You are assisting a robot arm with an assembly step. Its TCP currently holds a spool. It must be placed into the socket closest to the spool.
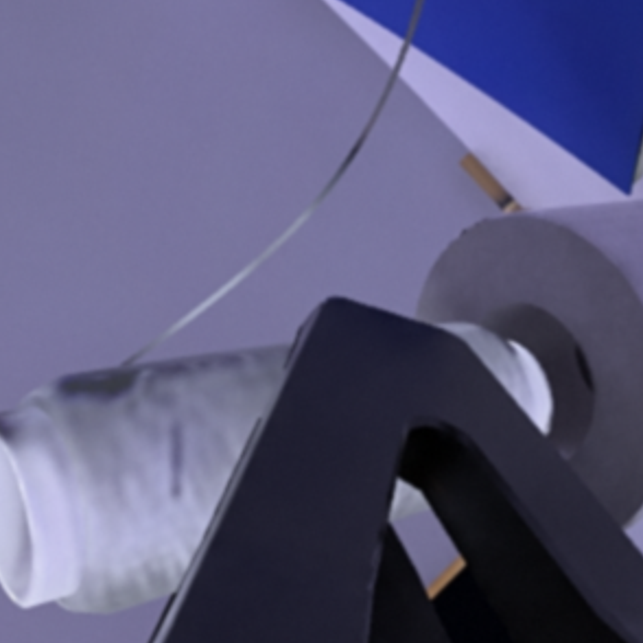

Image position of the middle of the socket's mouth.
(526, 386)
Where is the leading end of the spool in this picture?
(501, 400)
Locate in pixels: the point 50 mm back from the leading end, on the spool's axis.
(91, 493)
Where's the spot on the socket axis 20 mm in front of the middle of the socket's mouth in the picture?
(398, 428)
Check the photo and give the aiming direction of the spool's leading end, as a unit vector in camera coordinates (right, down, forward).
[0.66, -0.19, 0.73]
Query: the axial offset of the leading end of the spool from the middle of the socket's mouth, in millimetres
4.8 mm
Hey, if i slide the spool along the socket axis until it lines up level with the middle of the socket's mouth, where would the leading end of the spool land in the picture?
(529, 391)
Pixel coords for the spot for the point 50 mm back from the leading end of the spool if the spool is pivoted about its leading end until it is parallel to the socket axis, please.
(87, 547)
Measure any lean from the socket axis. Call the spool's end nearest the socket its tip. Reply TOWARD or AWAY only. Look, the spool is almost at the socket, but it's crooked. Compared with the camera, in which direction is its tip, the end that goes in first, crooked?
AWAY
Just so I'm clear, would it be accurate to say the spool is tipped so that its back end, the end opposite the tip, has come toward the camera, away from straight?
Yes
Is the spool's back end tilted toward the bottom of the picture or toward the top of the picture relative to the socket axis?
up
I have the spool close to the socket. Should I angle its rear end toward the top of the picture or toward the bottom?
Bottom
